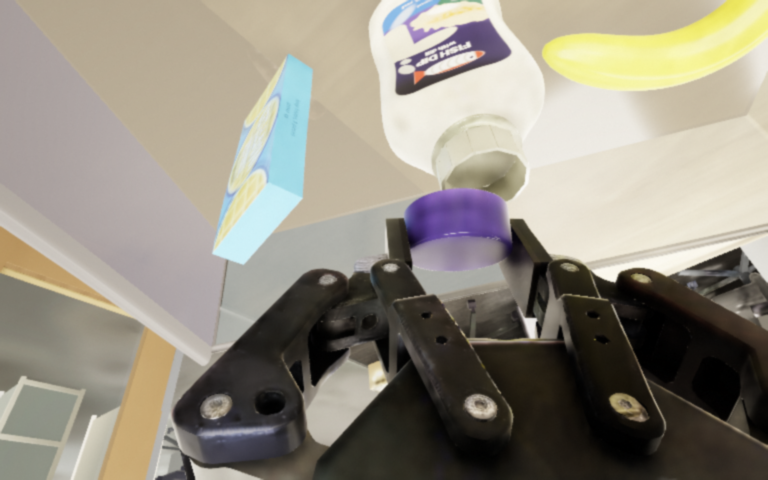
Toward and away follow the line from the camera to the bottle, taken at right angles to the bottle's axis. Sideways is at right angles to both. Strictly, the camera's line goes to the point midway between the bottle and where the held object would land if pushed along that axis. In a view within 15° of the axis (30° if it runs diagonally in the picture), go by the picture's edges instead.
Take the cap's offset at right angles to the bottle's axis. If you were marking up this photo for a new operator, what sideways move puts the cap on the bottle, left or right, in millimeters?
Right, 15.0 mm

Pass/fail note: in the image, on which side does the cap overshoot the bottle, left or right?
Left

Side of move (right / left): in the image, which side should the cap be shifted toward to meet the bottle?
Right

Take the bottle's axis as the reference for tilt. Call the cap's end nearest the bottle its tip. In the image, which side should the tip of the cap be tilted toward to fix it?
Left

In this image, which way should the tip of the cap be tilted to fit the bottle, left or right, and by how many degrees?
Left, 10 degrees

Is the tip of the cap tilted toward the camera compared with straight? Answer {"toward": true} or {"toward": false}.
{"toward": true}

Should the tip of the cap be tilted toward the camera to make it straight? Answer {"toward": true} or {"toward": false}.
{"toward": false}
